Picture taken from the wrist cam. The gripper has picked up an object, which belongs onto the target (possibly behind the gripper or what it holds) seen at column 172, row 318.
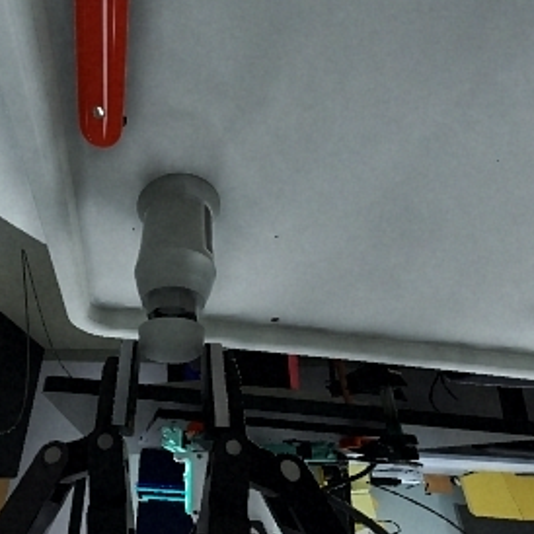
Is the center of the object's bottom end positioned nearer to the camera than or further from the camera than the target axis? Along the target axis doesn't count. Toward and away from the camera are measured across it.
nearer
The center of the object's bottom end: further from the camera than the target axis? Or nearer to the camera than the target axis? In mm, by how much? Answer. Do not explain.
3.2 mm nearer
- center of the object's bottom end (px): (171, 332)
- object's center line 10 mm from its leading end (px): (170, 353)
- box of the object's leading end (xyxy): [137, 317, 205, 345]
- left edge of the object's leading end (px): (137, 331)
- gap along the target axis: 8.5 mm
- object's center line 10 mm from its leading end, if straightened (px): (170, 353)
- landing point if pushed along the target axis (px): (172, 315)
